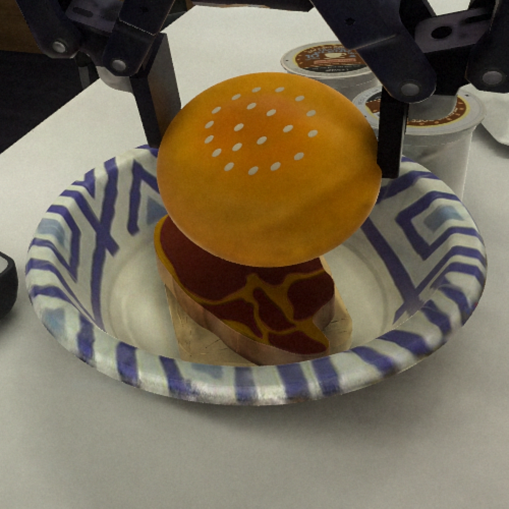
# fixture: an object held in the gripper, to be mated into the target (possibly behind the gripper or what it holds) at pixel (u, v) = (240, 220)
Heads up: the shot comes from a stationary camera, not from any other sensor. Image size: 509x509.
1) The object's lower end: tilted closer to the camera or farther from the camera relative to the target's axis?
farther
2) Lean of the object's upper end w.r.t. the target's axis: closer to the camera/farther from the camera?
closer
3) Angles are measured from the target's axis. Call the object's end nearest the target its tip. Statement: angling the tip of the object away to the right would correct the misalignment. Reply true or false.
false
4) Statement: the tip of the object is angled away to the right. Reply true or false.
true
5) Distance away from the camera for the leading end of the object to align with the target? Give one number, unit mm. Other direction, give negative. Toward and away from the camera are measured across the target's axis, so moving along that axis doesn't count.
1.0
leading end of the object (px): (265, 169)
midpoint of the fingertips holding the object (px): (272, 155)
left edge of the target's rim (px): (53, 227)
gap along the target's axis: 20.0 mm
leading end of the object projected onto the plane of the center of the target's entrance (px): (268, 220)
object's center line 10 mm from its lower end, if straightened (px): (264, 142)
